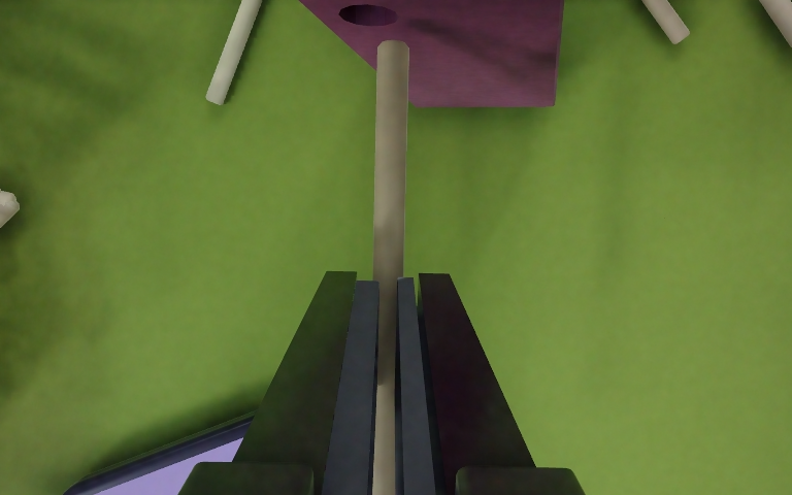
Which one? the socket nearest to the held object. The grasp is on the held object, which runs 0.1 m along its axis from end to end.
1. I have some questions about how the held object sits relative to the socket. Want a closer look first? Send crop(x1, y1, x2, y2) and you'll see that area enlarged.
crop(220, 0, 540, 320)
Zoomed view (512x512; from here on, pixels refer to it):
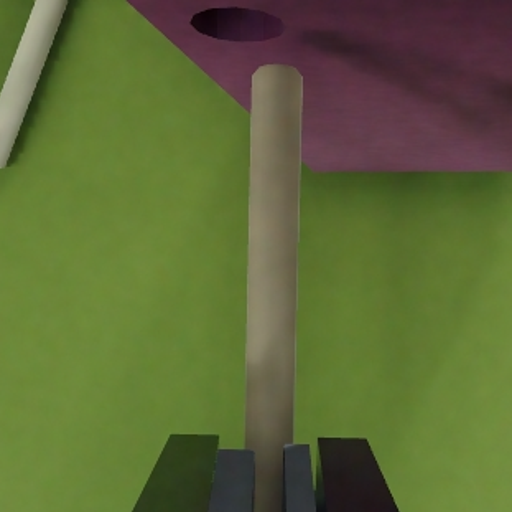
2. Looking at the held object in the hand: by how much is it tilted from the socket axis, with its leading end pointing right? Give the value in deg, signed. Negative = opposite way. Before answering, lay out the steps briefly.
Leading end at [277, 70]
30 mm back along its center line: [269, 433]
If it were straight, that would be at [261, 433]
The difference has a component of 7.9 px right
At about 11.84 px/mm, that's 7.9 / 11.84 = 0.7 mm
Its rear end leans asin(0.7 / 30) = 1° that way, so its leading end points left
So: -1
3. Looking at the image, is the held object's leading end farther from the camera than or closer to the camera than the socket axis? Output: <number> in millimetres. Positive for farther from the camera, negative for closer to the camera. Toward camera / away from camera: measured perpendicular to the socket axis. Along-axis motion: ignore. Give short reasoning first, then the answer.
Leading end at [277, 70], socket at [238, 25]
Gap along the axis ≈ 4.0 mm
Pushed straight in, it lands at [279, 20]
Its miss has a component of 7.2 px closer to the camera
Scale that way ≈ 4.32 px/mm
Offset = 7.2 / 4.32 = 1.7 mm
So: -1.7
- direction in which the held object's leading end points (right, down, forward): [0.02, -1.00, -0.06]
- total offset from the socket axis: 3.8 mm
